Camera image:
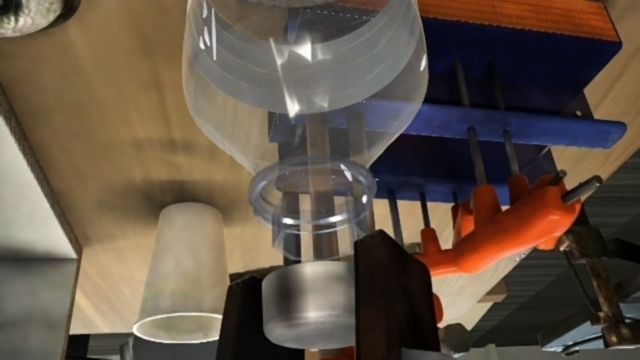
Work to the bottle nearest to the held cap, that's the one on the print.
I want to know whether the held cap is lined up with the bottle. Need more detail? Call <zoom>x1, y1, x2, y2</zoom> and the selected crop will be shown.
<zoom>240, 160, 440, 360</zoom>
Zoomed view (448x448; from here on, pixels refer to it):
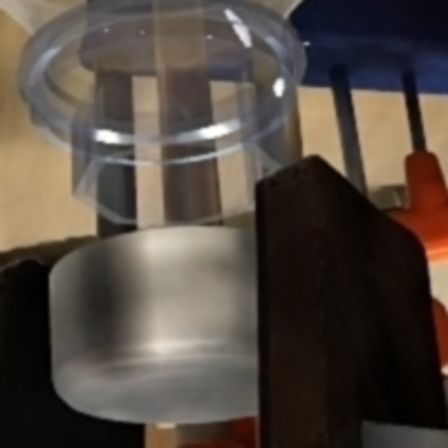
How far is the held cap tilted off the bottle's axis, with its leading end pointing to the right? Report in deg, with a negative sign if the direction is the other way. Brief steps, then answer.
Leading end at x=182, y=277
10 mm back along its center line: x=188, y=378
If it were straight, that would be at x=189, y=377
The difference has a component of 1.4 px to the left
At about 10.53 px/mm, that's 1.4 / 10.53 = 0.1 mm
Its back end leans asin(0.1 / 10) = 1° that way, so its leading end points to the right
=> 1
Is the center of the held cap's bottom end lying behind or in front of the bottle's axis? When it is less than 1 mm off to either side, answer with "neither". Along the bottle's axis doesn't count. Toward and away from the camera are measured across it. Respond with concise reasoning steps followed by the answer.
Leading end at x=182, y=277, bottle at x=182, y=185
Gap along the axis ≈ 8.1 mm
Pushed straight on, it lands at x=177, y=202
Its miss has a component of 16.3 px away from the viewer
Scale that way ≈ 4.07 px/mm
Offset = 16.3 / 4.07 = 4.0 mm
=> Behind
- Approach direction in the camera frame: [-0.07, -0.85, 0.52]
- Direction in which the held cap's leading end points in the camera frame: [-0.05, -0.86, 0.50]
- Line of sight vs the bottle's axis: 66 degrees
